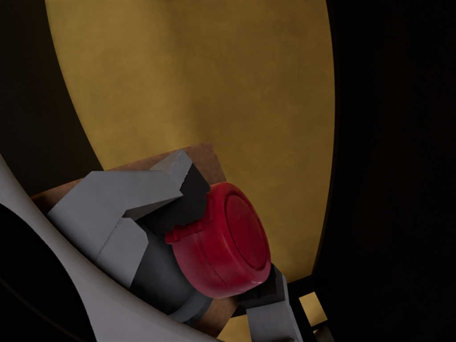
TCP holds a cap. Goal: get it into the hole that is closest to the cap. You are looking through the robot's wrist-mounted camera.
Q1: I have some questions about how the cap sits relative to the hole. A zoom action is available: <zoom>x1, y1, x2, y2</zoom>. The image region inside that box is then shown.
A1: <zoom>50, 82, 310, 342</zoom>
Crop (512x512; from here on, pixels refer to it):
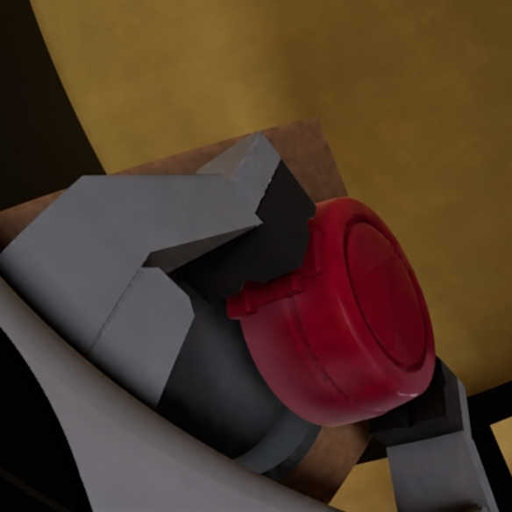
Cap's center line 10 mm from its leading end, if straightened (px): x=349, y=316
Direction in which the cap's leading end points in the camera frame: [-0.84, 0.45, 0.32]
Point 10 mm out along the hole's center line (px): x=281, y=368
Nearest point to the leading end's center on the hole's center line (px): x=272, y=368
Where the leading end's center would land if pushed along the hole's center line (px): x=282, y=321

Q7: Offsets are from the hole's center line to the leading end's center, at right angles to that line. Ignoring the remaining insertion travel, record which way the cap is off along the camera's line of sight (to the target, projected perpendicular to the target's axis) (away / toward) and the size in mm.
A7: Away, 11 mm

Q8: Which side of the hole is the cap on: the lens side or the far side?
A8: the far side

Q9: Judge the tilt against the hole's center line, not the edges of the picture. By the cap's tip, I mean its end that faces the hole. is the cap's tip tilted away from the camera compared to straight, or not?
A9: no

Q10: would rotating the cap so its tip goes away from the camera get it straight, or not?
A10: yes
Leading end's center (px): x=309, y=319

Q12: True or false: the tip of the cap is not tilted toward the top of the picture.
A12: True
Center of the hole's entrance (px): x=244, y=366
